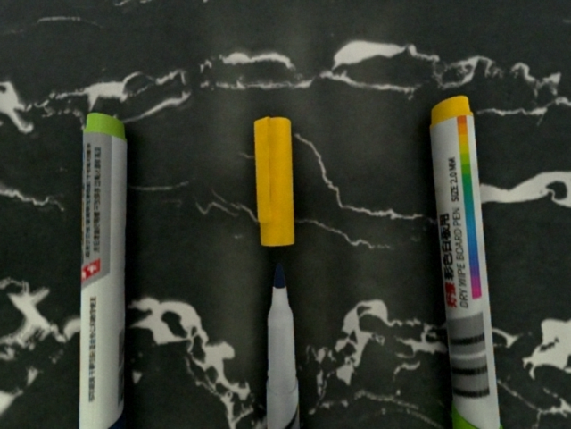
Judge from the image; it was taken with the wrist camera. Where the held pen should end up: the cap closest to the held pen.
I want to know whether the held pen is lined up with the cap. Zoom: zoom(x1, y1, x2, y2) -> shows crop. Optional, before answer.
zoom(230, 190, 390, 350)
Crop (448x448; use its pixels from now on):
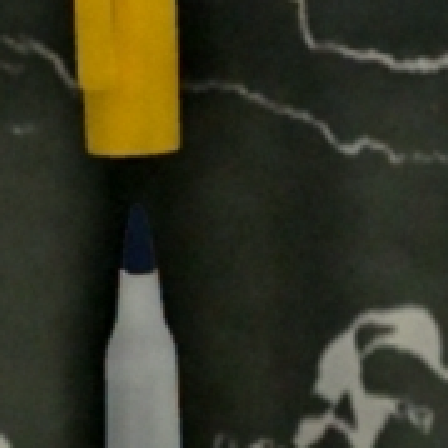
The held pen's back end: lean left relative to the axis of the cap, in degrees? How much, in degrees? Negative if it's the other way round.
1
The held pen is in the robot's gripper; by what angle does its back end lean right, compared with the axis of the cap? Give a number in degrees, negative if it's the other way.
-1
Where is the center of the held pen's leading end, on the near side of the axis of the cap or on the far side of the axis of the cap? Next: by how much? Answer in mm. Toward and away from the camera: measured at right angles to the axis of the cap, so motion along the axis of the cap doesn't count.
Hard to tell from this view: somewhere between 8.0 mm to the near side and 3.0 mm to the far side. A closer look or another angle would help.
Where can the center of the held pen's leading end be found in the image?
(137, 204)
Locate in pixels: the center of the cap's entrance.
(133, 149)
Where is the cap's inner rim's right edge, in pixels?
(173, 147)
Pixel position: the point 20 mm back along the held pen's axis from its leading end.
(141, 381)
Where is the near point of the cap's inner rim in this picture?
(133, 154)
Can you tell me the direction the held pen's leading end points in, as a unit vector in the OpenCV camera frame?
[-0.03, -1.00, 0.05]
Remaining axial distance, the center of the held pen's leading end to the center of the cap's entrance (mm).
6.4 mm
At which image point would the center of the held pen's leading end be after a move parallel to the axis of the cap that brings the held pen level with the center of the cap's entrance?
(134, 149)
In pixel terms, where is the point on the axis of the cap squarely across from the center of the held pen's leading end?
(135, 203)
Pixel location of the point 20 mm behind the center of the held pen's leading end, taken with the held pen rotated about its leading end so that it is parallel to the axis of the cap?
(144, 379)
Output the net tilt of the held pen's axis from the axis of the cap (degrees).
1°
